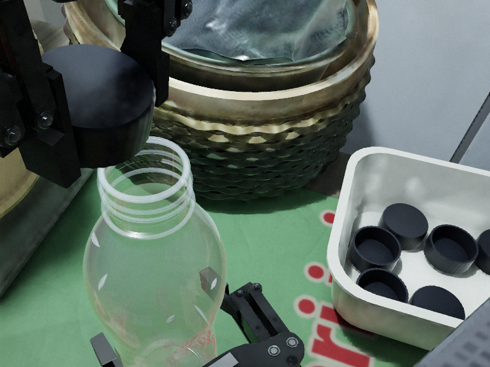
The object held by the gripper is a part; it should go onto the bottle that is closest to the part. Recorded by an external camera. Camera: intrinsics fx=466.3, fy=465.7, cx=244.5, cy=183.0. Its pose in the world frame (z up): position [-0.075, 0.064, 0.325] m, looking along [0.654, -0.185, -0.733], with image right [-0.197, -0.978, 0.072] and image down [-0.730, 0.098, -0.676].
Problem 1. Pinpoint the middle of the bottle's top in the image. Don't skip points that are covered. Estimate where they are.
(144, 165)
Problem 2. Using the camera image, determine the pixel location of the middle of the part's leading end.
(90, 122)
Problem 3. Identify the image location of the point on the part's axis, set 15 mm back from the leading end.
(91, 89)
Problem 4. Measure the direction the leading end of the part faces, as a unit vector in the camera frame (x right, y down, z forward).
[-0.27, 0.59, 0.76]
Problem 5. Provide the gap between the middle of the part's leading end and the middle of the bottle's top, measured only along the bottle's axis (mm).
17 mm
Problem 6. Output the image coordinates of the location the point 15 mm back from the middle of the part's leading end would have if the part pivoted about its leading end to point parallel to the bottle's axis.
(82, 86)
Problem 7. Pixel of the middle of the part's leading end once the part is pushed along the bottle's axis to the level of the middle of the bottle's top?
(98, 157)
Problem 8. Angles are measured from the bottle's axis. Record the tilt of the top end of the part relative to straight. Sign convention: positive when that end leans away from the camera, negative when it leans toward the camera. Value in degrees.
-8°
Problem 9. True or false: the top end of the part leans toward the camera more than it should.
True
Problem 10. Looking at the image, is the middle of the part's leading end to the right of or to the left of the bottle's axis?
Left
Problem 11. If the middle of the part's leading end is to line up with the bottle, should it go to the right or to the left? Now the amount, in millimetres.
Right, 16 mm
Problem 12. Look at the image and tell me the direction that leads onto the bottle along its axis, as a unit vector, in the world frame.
[0.00, 0.00, -1.00]
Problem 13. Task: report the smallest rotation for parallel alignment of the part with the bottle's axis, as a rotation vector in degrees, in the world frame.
[-10, 7, 0]
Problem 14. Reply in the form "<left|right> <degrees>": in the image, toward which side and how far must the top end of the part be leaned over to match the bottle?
left 9
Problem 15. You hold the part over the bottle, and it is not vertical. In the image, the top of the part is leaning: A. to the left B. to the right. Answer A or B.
B
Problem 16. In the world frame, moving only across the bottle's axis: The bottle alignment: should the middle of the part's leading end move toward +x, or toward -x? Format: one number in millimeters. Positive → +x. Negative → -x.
-7
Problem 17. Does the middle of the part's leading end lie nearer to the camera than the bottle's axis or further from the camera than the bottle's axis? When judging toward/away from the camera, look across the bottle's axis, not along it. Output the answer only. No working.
Further
